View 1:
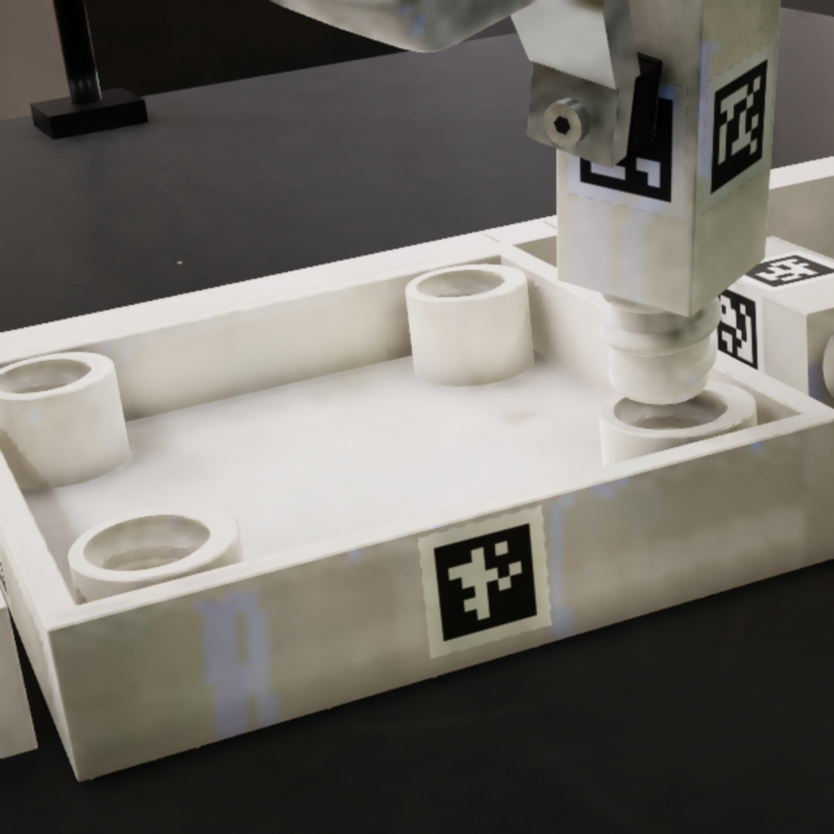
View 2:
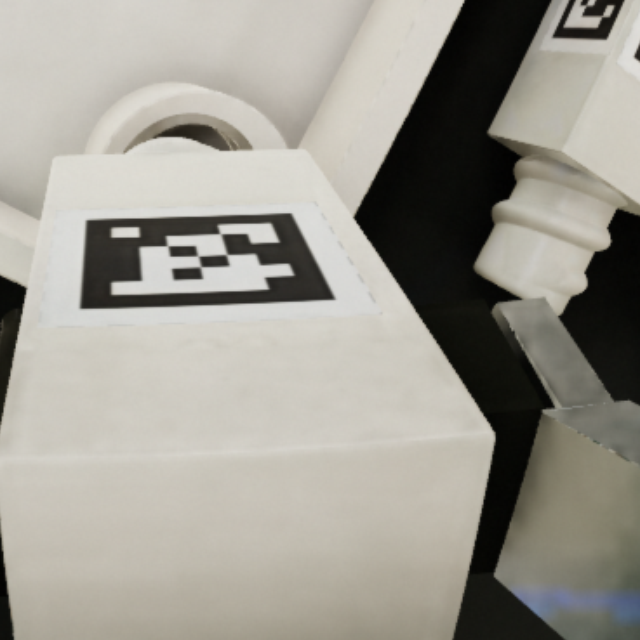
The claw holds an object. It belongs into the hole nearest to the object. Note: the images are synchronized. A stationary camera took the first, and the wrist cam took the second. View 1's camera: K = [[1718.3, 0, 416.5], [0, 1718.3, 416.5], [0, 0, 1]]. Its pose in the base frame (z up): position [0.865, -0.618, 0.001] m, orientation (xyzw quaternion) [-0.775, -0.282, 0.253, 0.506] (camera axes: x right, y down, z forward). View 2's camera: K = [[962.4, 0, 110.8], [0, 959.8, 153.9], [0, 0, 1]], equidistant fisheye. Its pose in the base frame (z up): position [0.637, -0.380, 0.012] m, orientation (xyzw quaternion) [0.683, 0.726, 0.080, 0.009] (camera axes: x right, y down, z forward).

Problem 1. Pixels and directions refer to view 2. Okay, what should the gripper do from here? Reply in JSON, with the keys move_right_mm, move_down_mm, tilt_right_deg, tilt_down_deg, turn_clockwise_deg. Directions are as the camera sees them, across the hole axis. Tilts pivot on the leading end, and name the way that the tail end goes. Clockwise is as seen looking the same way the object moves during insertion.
{"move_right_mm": 4.4, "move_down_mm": -0.4, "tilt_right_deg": 5, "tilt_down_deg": -9, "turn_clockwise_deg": 0}
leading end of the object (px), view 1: x=658, y=382
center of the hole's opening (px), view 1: x=670, y=406
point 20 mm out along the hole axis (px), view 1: x=665, y=315
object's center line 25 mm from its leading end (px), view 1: x=661, y=272
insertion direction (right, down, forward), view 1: [0.11, 0.93, 0.36]
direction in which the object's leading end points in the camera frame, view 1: [0.05, 0.85, 0.52]
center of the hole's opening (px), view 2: x=191, y=189
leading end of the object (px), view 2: x=169, y=200
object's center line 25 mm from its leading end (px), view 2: x=181, y=267
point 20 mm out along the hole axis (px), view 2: x=217, y=214
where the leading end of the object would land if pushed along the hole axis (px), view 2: x=162, y=192
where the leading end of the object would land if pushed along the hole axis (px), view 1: x=660, y=414

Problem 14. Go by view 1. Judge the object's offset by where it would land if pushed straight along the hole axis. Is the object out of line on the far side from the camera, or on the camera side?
On the camera side, 3.9 mm.
